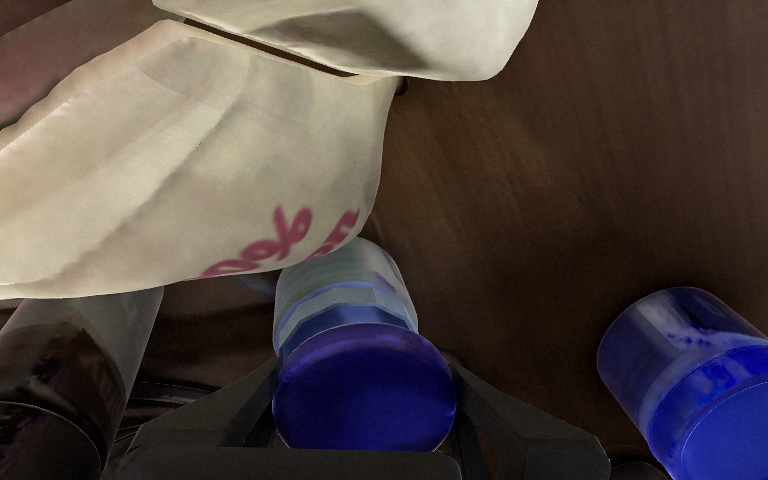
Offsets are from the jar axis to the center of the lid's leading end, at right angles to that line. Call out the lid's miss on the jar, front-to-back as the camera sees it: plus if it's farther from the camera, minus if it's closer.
-1.1 mm
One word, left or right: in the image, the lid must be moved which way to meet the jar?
left
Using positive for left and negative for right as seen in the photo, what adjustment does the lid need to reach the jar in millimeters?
+3.6 mm
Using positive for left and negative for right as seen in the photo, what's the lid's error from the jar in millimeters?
-3.6 mm
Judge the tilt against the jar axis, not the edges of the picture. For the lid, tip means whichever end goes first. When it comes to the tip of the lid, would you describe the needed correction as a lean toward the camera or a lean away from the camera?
Toward
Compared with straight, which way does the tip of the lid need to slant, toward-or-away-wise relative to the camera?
Toward the camera
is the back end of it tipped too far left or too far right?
left
